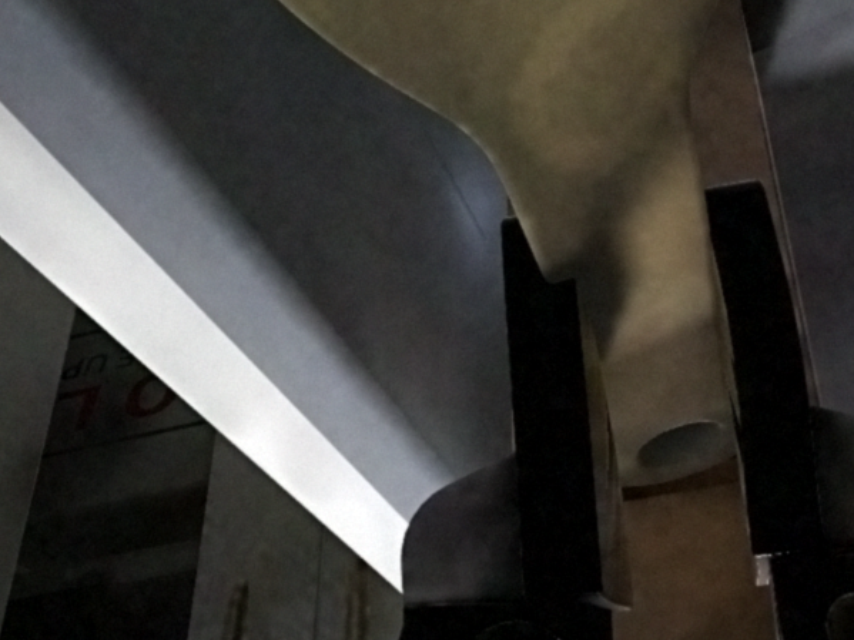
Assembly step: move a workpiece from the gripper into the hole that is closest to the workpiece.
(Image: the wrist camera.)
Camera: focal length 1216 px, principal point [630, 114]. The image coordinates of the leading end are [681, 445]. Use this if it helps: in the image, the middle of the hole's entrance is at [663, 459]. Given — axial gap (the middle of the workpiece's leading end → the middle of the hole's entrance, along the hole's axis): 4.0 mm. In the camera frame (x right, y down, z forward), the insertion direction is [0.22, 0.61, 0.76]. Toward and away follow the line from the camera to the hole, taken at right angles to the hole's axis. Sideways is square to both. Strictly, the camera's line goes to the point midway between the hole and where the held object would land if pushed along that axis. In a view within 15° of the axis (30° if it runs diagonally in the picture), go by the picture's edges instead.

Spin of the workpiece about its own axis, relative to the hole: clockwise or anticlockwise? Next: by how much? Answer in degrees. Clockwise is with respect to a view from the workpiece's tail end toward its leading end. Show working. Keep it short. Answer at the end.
Across its leading end, its midline runs from [643, 458] to [719, 433]
Matched to the hole, that would run from [641, 451] to [720, 440]
So it's rolled about 11° anticlockwise
So: 11 degrees anticlockwise
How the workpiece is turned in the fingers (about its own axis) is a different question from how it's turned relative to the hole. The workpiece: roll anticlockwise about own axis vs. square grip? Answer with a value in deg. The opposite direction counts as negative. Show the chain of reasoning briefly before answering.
Across its leading end, its midline runs from [643, 458] to [719, 433]
Square in the fingers, that would run from [642, 451] to [720, 439]
So it's rolled about 10° anticlockwise
So: +10
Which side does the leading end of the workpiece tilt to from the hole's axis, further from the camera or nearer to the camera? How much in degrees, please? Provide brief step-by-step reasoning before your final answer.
If it were straight, the workpiece would be seen about 26° from end-on
It's seen about 19° from end-on
Its tail end leans 26 - 19 = 7° nearer to the camera, so its leading end points further from the camera
So: 7 degrees further
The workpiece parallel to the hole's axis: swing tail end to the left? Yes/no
Yes
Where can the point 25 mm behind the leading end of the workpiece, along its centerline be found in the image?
[664, 383]
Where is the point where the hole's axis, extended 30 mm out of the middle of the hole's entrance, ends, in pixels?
[619, 372]
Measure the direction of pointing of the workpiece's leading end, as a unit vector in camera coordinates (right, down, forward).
[0.12, 0.56, 0.82]
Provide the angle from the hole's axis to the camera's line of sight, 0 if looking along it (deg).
25
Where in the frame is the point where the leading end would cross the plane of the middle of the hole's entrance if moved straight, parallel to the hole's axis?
[686, 456]
